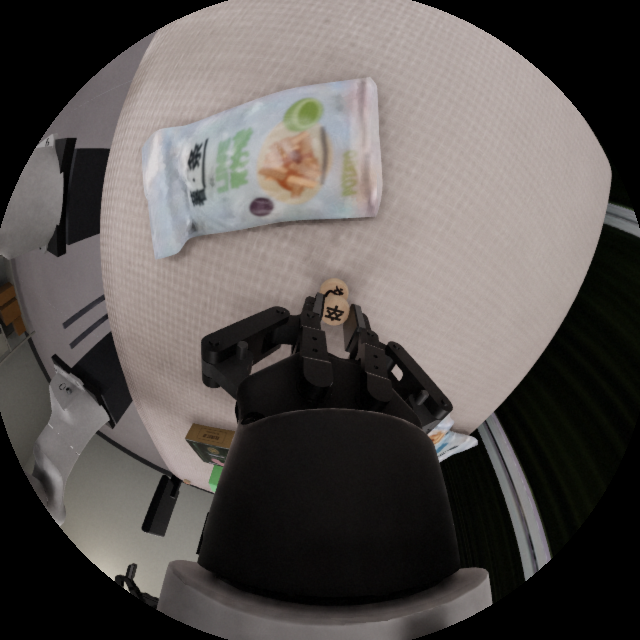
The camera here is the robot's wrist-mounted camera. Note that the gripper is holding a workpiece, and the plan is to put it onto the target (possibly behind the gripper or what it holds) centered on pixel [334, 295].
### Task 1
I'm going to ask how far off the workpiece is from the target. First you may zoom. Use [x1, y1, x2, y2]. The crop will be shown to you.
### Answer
[290, 250, 390, 350]
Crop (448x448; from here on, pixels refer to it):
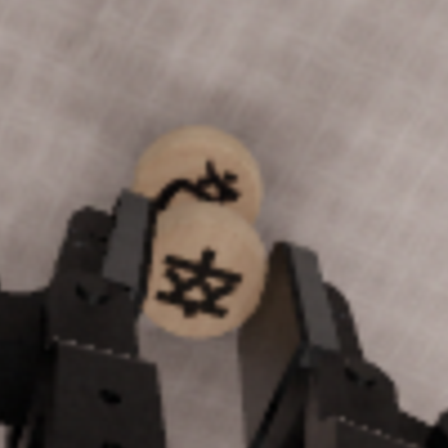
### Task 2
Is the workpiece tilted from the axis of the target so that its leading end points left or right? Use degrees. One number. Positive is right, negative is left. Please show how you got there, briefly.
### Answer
Leading end at (198, 256)
10 mm back along its center line: (198, 281)
If it were straight, that would be at (198, 282)
The difference has a component of 0.2 px left
At about 5.7 px/mm, that's 0.2 / 5.7 = 0.0 mm
Its tail end leans asin(0.0 / 10) = 0° that way
Final answer: 0
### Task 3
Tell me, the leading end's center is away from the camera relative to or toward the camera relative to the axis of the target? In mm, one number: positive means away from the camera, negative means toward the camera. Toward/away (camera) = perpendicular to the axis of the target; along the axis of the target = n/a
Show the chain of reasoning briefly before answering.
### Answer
Leading end at (198, 256), target at (197, 202)
Gap along the axis ≈ 3.9 mm
Pushed straight on, it lands at (198, 247)
Its miss has a component of 45.0 px away from the camera
Scale that way ≈ 4.9 px/mm
Offset = 45.0 / 4.9 = 9.2 mm
Final answer: 9.2
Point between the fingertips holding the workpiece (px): (199, 283)
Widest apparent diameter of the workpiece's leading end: 127 px
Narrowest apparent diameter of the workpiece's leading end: 114 px
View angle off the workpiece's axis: 26°
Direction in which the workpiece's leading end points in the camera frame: [0.05, -0.48, 0.88]
